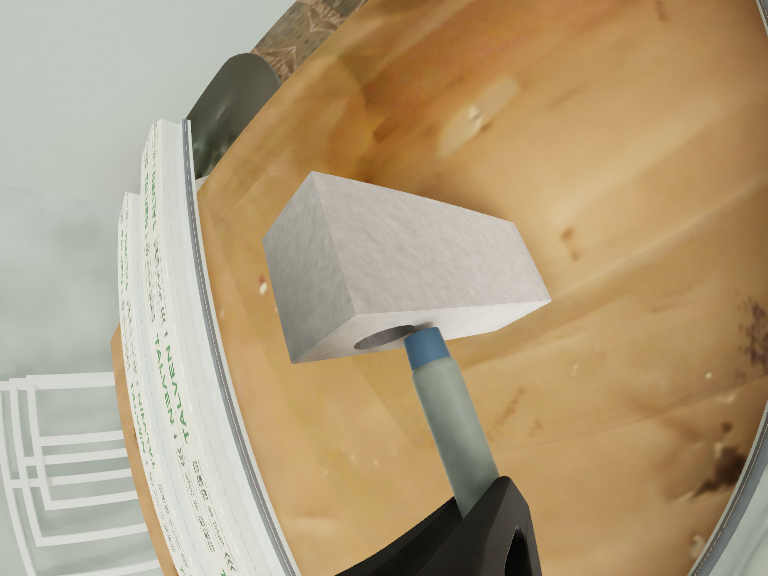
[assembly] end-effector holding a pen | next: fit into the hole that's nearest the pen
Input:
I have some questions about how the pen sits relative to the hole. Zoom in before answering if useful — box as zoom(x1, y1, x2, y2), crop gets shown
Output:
zoom(270, 280, 520, 530)
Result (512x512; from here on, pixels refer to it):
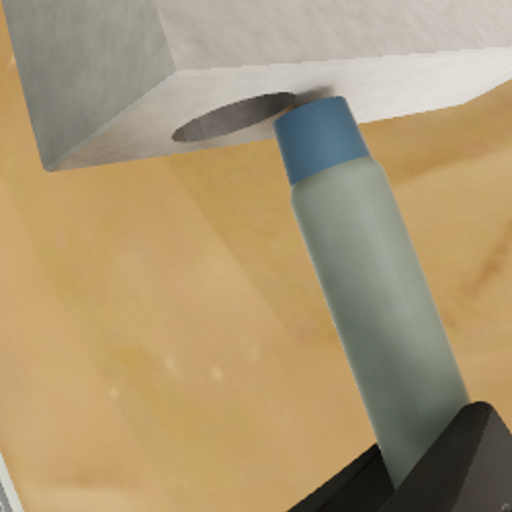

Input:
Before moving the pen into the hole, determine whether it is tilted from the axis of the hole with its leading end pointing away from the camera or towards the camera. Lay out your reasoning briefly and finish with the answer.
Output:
If it were straight, the pen would be seen about 79° from end-on
It's seen about 77° from end-on
Its rear end leans 79 - 77 = 2° towards the camera, so its leading end points away from the camera
=> Away

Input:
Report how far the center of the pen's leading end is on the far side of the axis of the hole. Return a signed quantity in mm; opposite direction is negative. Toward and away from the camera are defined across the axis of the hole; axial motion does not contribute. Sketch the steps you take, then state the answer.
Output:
Leading end at (308, 112), hole at (234, 118)
Gap along the axis ≈ 2.4 mm
Pushed straight in, it lands at (302, 96)
Its miss has a component of 2.7 px away from the camera
Scale that way ≈ 1.53 px/mm
Offset = 2.7 / 1.53 = 1.8 mm
=> 1.8
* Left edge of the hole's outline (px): (171, 140)
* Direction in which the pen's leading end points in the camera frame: [-0.32, -0.88, 0.36]
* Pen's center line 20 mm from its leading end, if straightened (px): (359, 249)
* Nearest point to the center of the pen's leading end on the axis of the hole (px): (239, 134)
